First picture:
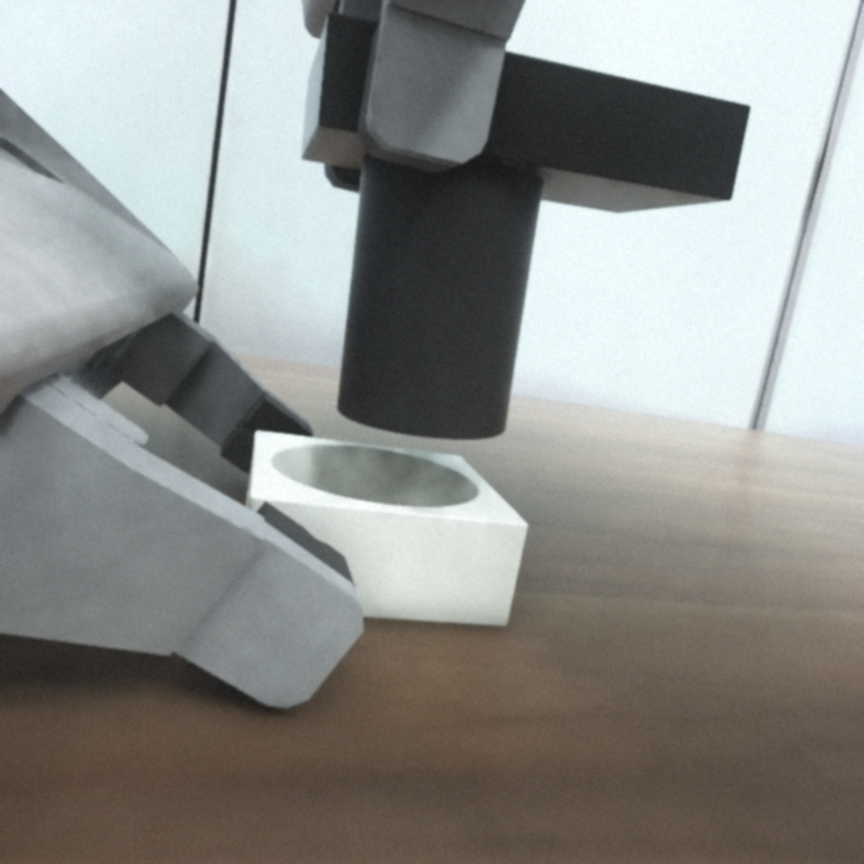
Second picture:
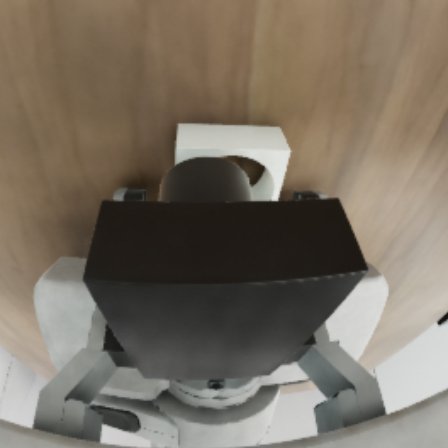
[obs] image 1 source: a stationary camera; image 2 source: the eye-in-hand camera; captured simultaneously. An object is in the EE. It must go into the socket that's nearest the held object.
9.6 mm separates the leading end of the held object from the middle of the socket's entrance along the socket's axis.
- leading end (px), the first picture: (421, 419)
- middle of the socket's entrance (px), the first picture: (376, 472)
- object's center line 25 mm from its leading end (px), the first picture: (436, 301)
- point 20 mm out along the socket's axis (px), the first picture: (393, 372)
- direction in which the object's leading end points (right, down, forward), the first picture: [-0.13, 0.97, 0.20]
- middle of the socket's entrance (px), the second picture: (228, 192)
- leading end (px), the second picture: (204, 190)
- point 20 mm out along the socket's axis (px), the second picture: (233, 226)
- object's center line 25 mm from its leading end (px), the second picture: (207, 241)
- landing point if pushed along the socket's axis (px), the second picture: (204, 175)
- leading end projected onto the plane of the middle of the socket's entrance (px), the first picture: (413, 462)
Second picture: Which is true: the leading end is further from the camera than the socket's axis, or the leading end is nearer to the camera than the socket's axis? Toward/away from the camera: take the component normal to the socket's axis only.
nearer
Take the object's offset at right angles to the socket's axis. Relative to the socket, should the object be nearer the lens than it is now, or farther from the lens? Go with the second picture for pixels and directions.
Farther
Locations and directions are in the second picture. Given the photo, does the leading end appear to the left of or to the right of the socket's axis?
left
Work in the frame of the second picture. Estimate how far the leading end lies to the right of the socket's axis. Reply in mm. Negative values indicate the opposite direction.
-10
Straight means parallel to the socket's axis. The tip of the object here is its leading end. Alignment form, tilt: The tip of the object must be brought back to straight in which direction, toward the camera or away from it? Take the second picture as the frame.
The tip must be brought back 3° away from the camera.
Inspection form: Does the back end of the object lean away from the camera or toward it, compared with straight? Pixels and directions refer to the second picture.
The back end leans 3° away from the camera.
